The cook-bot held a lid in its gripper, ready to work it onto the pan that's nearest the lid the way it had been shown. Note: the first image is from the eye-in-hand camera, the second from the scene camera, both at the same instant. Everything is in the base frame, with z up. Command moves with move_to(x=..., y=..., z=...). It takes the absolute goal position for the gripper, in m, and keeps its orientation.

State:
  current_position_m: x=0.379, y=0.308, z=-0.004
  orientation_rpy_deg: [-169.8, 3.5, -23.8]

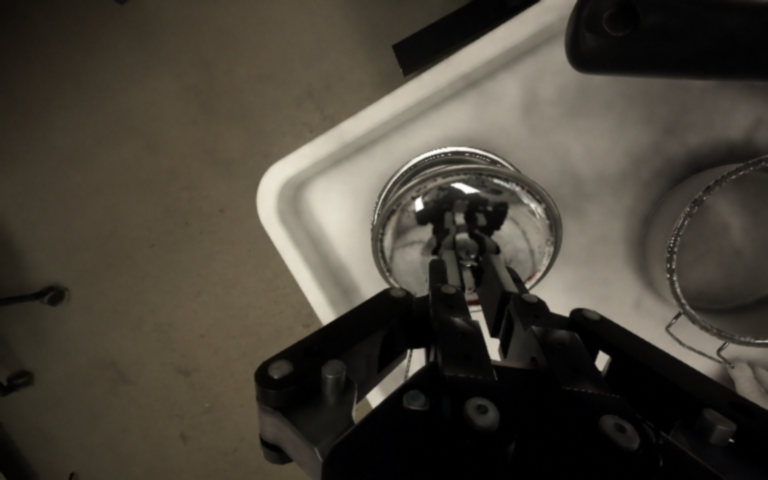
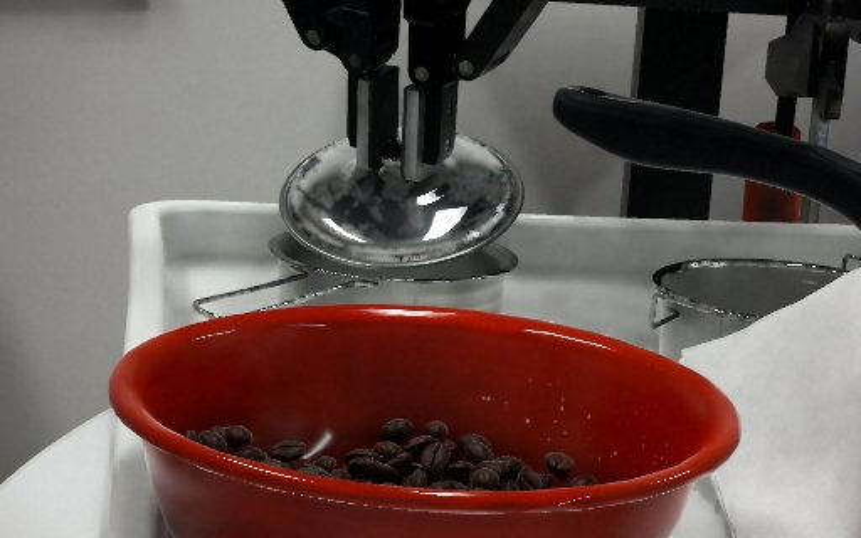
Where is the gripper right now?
x=0.379, y=0.308, z=-0.004
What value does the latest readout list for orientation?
[-169.8, 3.5, -23.8]
